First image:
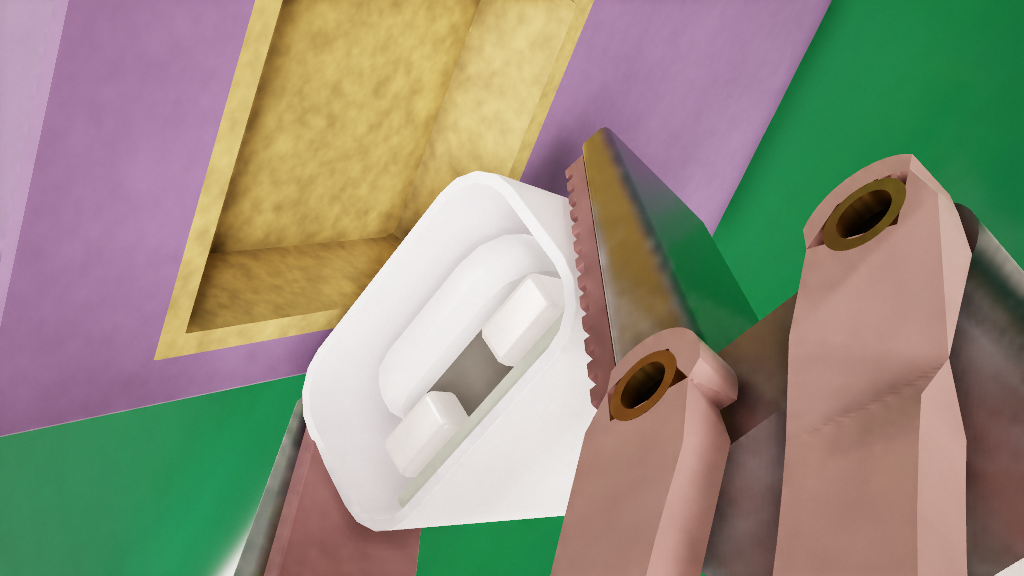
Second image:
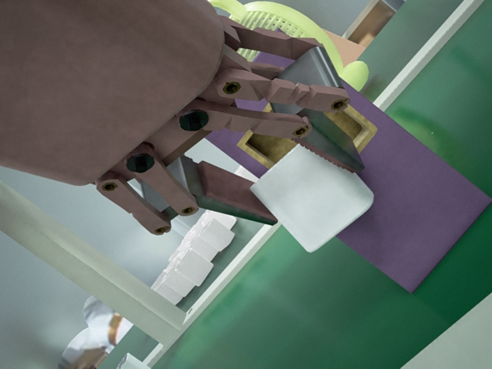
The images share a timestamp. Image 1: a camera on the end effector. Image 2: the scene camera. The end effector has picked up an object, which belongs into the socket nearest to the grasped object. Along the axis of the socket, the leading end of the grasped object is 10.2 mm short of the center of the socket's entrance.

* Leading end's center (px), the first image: [491, 295]
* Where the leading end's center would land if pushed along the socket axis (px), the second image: [313, 181]

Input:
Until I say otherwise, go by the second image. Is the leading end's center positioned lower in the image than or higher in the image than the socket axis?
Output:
Lower

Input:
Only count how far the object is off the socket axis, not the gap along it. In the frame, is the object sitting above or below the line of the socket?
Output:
Below
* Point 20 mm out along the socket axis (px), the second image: [312, 140]
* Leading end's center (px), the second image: [315, 184]

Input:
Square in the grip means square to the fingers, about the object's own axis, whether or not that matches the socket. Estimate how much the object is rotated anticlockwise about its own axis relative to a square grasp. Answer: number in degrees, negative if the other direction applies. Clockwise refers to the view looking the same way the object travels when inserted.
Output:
6

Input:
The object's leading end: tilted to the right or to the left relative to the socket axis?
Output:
Right

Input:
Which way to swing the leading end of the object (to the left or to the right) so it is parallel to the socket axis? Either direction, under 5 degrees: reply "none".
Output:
Left
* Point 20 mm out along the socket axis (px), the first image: [506, 230]
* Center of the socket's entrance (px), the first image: [397, 152]

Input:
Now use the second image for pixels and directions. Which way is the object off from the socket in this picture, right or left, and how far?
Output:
Right, 3 mm

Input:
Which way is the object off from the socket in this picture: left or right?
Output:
right
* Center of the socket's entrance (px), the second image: [308, 136]

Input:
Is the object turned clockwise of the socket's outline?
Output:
Yes.
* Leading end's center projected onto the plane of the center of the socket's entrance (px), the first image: [444, 258]
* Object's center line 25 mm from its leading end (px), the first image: [583, 430]

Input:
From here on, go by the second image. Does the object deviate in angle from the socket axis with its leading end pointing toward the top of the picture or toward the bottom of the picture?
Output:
Up

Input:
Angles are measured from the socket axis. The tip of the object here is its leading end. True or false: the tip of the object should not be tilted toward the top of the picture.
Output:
True
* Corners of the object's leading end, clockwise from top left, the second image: [263, 174], [313, 130], [370, 195], [318, 236]
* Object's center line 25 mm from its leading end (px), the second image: [309, 197]
